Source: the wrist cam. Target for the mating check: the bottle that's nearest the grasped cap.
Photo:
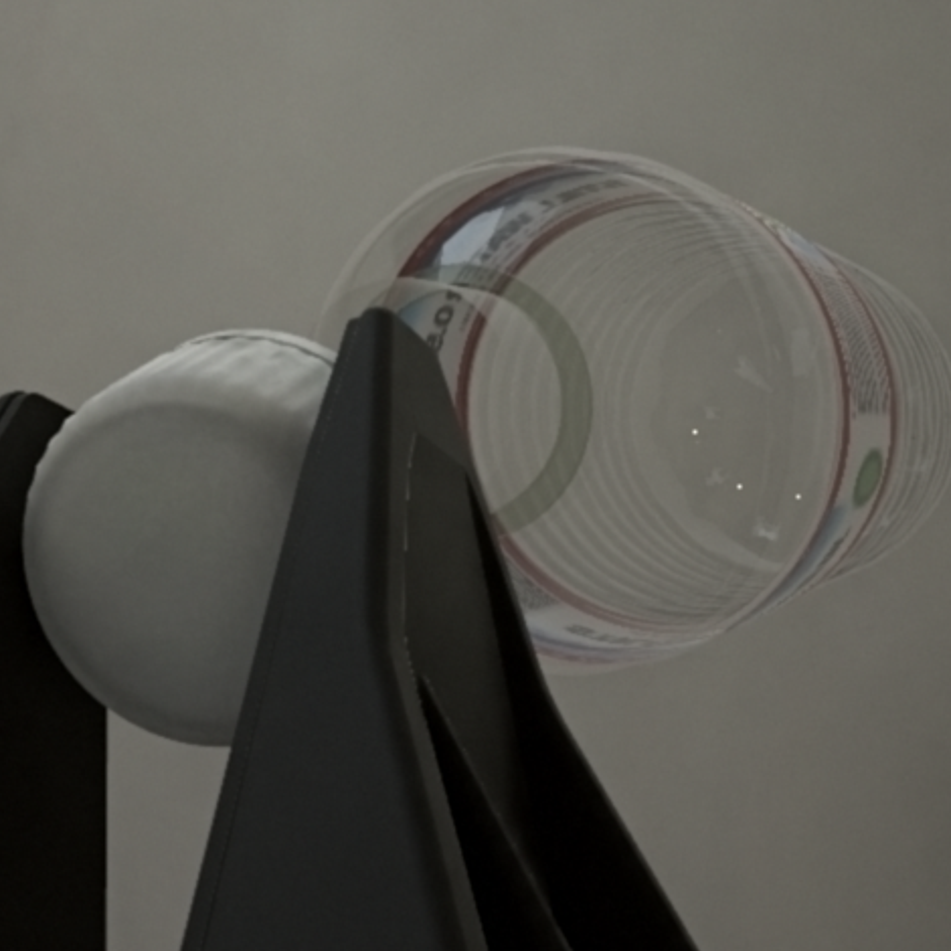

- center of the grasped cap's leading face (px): [258, 506]

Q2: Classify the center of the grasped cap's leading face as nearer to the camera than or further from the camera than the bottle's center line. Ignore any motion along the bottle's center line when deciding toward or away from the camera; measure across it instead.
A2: nearer
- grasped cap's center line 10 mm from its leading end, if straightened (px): [191, 512]

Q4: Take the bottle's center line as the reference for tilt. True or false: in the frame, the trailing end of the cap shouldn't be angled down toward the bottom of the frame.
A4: True

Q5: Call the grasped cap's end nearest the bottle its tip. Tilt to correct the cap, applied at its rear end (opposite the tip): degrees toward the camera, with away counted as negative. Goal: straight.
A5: -10°

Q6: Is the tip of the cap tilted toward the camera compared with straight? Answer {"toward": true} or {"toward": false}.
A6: {"toward": false}
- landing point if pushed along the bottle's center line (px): [483, 487]
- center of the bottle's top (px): [452, 402]
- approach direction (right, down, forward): [0.50, 0.08, 0.86]
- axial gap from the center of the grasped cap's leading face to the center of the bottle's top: 47 mm
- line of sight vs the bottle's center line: 23 deg
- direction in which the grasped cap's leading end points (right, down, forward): [0.32, -0.16, 0.93]
